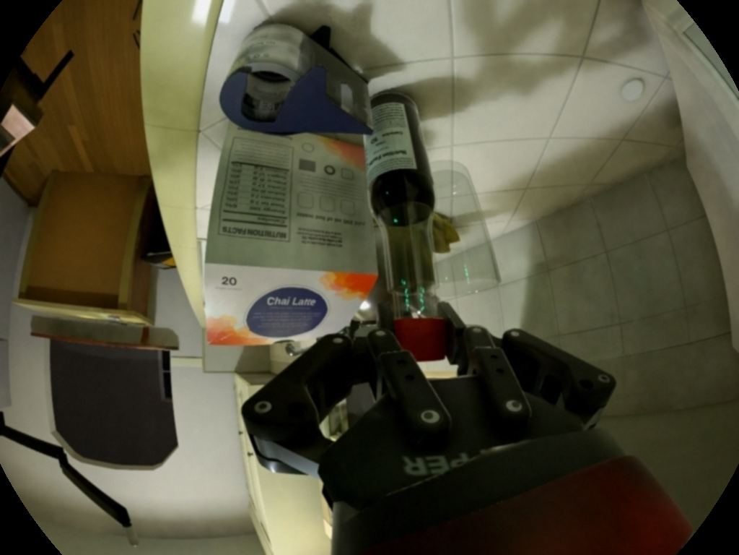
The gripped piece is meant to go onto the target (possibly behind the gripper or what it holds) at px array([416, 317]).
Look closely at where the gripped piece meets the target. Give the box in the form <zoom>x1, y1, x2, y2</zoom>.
<zoom>360, 300, 460, 400</zoom>
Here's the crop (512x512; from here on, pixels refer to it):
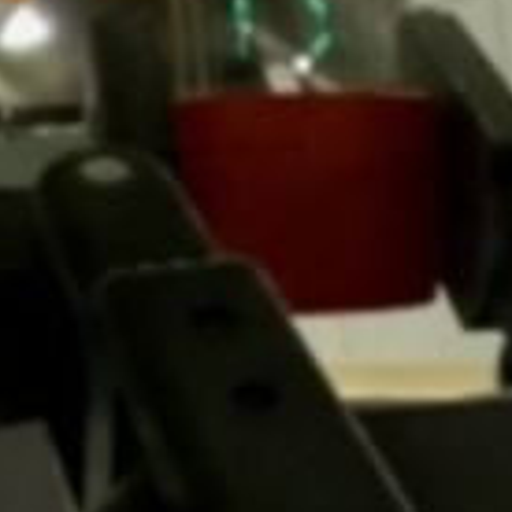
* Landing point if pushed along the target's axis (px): (288,81)
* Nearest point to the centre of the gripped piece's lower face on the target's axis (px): (292,111)
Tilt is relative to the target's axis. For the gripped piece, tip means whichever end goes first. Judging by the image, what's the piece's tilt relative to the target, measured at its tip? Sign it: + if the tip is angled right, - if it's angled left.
3.9°
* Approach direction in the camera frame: [-0.07, -0.97, 0.24]
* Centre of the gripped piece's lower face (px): (290,104)
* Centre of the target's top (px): (290,89)
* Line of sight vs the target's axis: 84.7 deg
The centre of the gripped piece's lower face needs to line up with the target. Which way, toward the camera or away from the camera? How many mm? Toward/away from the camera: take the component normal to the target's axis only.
Hard to tell from this view: probably between 6 mm toward and 14 mm away. A closer look or another angle would help.
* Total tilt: 3.9 deg
